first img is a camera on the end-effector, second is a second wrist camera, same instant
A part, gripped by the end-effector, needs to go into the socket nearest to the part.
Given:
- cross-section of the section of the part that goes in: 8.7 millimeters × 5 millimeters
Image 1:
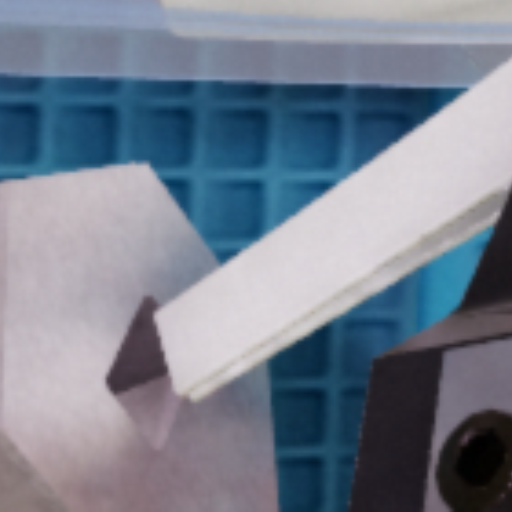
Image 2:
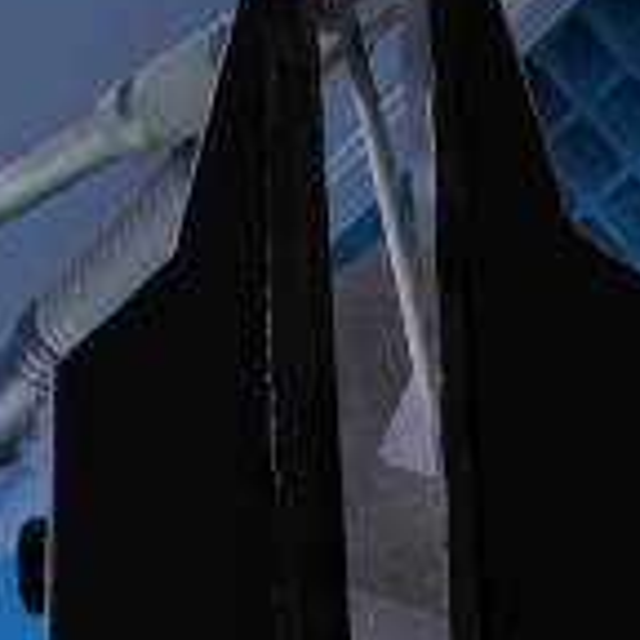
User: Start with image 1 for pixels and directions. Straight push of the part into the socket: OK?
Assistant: Not yet. Swing the part's back end 10° toward the bottom of the picture and 5° nearer to the camera, pivoting on its leading end. Turn it 33° clockwise, as seen from its back end. Then guide it straight in.

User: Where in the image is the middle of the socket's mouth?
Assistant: (153, 369)

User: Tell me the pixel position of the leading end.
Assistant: (175, 356)

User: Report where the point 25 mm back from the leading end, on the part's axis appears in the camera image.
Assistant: (446, 180)

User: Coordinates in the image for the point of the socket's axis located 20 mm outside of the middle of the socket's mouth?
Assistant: (380, 277)

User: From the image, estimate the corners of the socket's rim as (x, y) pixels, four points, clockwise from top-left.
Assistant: (147, 289), (198, 358), (159, 454), (102, 382)

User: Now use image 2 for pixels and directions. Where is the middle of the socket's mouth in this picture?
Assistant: (445, 413)

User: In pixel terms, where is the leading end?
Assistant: (441, 396)

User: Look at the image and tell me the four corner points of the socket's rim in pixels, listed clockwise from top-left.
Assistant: (424, 342), (514, 367), (468, 487), (375, 459)

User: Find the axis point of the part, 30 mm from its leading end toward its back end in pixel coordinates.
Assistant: (394, 90)

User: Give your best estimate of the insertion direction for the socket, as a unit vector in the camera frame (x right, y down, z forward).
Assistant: [0.14, 0.57, 0.81]

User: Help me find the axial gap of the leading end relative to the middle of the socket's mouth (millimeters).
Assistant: 2.2 mm

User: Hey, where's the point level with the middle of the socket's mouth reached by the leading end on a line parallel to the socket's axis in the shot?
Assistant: (442, 411)

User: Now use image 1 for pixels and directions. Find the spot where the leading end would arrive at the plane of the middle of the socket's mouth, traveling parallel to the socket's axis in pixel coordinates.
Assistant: (151, 366)

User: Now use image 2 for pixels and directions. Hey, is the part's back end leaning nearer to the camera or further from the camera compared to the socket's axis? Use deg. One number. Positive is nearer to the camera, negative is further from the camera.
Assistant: -12

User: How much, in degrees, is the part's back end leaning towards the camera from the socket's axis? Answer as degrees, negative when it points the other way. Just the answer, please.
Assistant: -12
